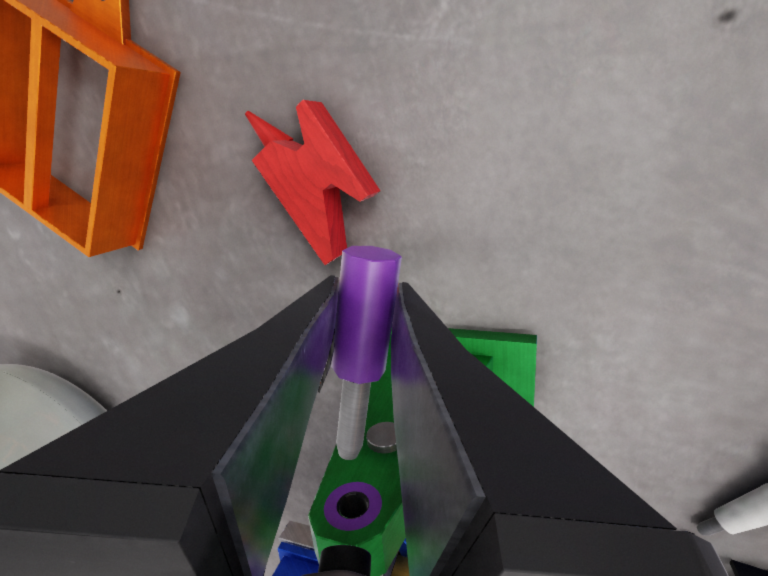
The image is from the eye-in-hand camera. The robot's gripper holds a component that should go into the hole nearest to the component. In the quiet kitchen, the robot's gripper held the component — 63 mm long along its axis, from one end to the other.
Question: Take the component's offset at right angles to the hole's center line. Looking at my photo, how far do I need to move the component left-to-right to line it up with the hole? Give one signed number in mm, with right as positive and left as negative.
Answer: -0.9 mm
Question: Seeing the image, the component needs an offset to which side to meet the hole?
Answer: The left
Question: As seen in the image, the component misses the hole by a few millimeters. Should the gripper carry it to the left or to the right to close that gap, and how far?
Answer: To the left, 0.9 mm
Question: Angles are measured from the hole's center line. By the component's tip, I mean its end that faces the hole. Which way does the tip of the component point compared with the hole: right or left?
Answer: Left
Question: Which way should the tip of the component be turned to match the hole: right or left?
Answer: Right
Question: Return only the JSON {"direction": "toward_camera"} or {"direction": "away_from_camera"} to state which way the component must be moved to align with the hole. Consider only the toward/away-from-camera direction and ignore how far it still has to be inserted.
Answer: {"direction": "toward_camera"}
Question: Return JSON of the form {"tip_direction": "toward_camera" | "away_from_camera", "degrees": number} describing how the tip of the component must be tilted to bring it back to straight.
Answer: {"tip_direction": "toward_camera", "degrees": 2.9}
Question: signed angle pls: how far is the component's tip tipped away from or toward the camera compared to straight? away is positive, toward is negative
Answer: +2.9°
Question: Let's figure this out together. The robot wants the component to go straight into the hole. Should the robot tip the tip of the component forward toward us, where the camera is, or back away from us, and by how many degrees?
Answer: Forward toward us, 2.9 degrees.
